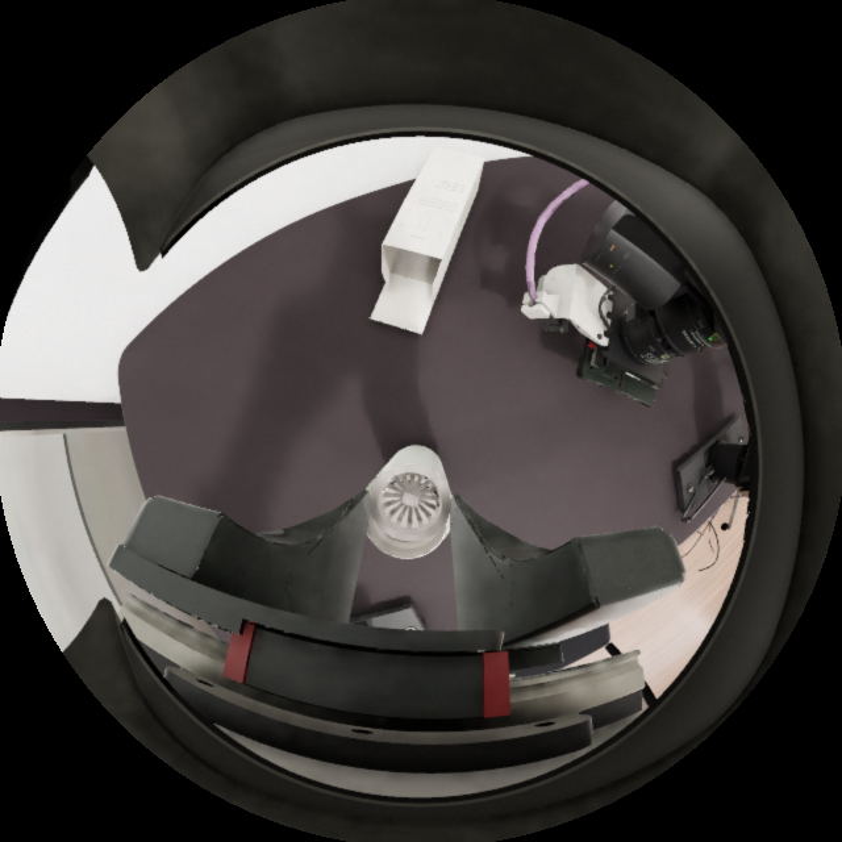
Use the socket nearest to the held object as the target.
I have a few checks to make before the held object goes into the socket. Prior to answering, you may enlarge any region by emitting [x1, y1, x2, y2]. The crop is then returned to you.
[310, 430, 510, 630]
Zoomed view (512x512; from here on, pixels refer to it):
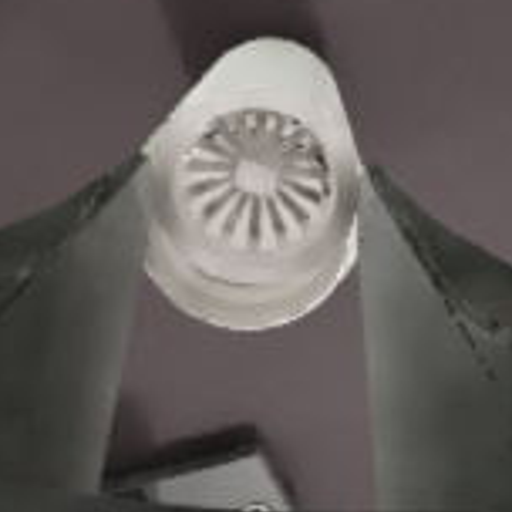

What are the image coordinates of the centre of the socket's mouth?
[242, 233]

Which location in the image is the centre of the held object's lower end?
[258, 168]

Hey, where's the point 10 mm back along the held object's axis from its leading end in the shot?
[256, 180]

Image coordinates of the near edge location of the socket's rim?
[263, 134]

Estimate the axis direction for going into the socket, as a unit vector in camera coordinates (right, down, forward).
[0.02, -0.01, 1.00]

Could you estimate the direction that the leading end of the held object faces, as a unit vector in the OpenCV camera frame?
[0.02, 0.00, 1.00]

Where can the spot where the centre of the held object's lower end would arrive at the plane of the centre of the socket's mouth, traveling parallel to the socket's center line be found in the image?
[258, 167]

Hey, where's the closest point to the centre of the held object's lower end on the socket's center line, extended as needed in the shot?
[242, 234]

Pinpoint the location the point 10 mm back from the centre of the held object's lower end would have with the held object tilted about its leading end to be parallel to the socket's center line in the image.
[255, 180]

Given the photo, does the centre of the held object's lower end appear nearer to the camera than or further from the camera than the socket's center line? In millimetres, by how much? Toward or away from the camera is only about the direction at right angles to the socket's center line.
16.2 mm nearer

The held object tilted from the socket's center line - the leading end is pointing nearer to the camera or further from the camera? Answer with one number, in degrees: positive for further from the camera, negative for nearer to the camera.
1

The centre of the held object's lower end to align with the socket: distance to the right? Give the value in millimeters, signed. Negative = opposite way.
-0.4
